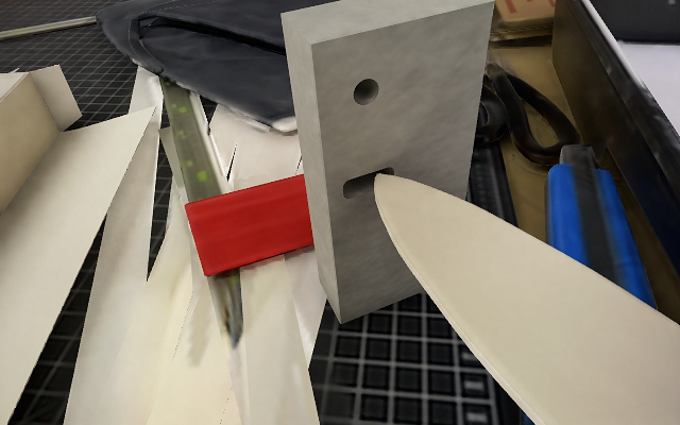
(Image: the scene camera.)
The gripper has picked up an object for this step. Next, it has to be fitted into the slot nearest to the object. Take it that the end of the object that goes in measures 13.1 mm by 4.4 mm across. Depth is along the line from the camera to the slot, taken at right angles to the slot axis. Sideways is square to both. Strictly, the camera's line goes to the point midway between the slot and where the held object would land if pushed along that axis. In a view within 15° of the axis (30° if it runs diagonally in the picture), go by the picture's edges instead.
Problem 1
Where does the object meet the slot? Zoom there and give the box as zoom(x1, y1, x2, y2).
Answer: zoom(330, 110, 550, 330)
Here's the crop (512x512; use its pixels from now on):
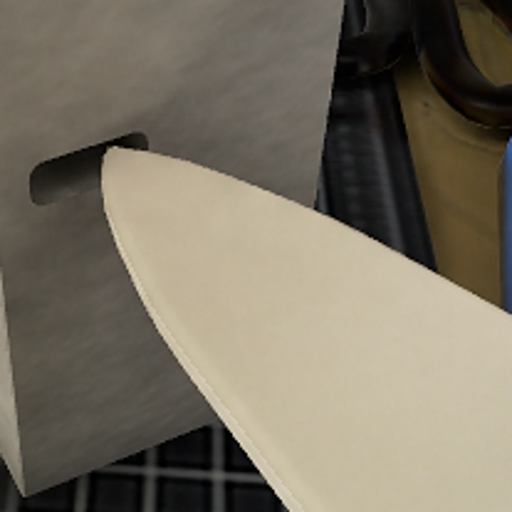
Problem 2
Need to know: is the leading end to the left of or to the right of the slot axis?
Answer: right
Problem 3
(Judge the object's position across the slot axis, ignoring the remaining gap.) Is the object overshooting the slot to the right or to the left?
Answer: right
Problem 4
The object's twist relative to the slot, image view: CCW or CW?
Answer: CCW
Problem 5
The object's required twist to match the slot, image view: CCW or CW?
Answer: CW
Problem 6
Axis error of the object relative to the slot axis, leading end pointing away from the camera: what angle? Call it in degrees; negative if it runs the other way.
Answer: +12
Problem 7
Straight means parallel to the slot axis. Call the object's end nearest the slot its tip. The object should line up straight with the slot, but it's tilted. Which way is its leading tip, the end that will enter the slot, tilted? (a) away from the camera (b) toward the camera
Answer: a
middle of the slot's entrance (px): x=89, y=169
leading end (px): x=110, y=159
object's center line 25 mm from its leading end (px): x=220, y=253
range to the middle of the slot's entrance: 13.1 cm
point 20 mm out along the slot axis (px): x=173, y=276
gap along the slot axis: 1.6 mm
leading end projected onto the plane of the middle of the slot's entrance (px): x=104, y=152
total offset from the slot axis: 2.6 mm
